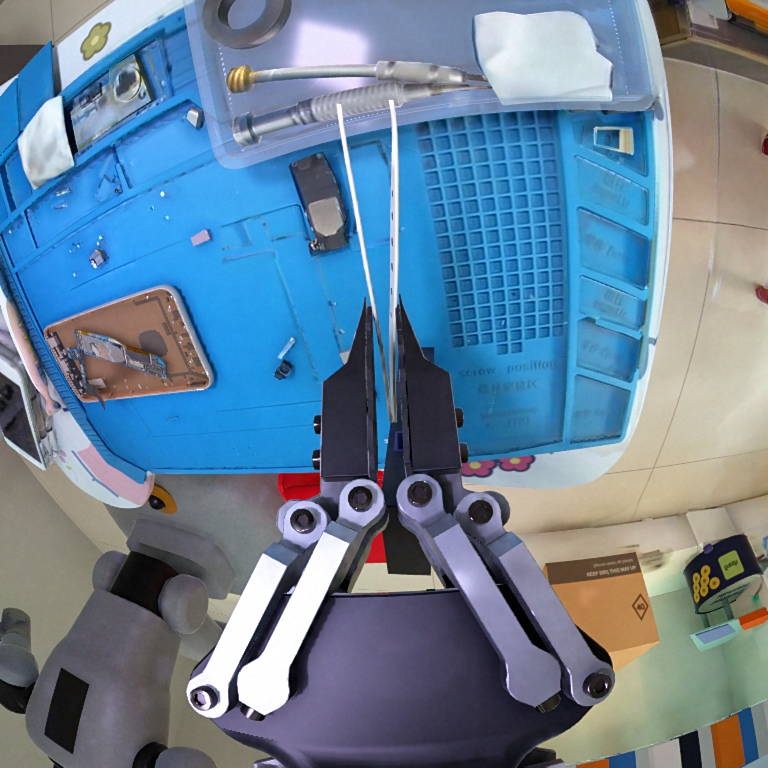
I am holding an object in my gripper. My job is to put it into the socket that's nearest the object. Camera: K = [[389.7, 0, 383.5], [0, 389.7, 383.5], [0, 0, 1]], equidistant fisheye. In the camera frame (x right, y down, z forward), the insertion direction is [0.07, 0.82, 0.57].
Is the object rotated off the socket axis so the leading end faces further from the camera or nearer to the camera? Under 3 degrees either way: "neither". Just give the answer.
neither
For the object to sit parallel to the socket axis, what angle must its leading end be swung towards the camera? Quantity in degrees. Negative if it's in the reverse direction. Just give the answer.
-1
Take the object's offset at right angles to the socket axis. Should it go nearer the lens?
Yes
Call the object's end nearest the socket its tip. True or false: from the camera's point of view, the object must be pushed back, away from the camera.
False
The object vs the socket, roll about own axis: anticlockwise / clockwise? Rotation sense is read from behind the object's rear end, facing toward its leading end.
Anticlockwise
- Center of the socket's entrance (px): (403, 441)
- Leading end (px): (392, 416)
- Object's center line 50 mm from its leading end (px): (382, 292)
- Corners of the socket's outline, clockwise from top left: (396, 433), (410, 433), (409, 449), (395, 449)
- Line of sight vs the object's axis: 51 degrees
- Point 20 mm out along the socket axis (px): (400, 401)
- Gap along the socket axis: 1.17 cm
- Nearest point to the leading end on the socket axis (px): (401, 418)
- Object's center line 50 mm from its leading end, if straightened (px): (382, 293)
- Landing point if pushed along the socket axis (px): (393, 439)
